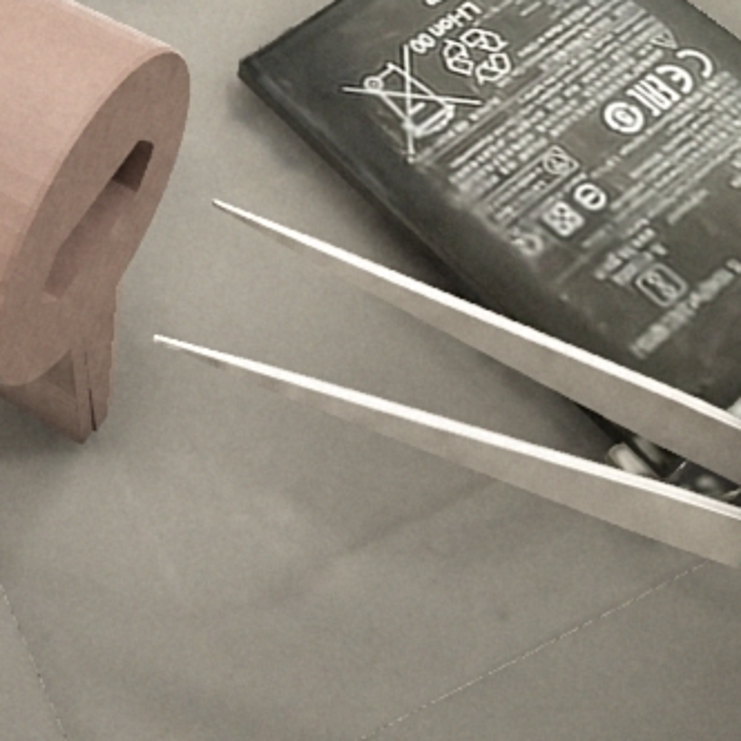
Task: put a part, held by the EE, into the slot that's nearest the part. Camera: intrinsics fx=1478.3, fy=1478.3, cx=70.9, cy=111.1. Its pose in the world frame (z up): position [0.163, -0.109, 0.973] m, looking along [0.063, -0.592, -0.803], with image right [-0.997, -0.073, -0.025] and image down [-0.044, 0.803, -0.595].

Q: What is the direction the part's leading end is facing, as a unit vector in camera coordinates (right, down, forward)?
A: [-0.92, -0.37, 0.15]
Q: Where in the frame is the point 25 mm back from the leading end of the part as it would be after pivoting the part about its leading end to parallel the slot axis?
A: (406, 382)
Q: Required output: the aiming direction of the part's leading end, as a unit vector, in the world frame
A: [0.94, -0.32, 0.12]
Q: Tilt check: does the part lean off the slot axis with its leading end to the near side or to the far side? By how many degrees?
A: 11 deg to the near side
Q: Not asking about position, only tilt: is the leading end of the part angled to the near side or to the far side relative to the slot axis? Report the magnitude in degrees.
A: 11 deg to the near side
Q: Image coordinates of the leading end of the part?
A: (184, 267)
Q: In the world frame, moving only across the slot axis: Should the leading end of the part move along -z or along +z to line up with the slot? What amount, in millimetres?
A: 0.5 mm +z
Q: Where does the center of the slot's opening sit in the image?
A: (99, 220)
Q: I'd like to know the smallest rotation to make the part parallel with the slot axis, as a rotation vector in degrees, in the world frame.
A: [3, 6, -9]
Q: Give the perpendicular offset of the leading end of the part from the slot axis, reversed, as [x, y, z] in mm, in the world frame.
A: [0.0, 0.0, 0.5]
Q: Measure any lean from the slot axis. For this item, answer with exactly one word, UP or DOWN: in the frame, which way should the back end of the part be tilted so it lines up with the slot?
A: DOWN
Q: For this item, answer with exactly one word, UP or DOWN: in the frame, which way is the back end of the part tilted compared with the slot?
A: UP
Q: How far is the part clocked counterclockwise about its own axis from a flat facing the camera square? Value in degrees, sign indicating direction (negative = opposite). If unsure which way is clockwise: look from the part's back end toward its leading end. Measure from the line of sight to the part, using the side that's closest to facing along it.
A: -36
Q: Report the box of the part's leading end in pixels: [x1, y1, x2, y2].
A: [152, 199, 214, 340]
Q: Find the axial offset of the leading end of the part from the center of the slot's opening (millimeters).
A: 10.4
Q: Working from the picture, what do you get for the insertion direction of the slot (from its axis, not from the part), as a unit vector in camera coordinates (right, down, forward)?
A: [-0.84, -0.42, 0.33]
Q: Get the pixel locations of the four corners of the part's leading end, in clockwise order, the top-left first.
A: (214, 199), (212, 203), (152, 340), (154, 336)
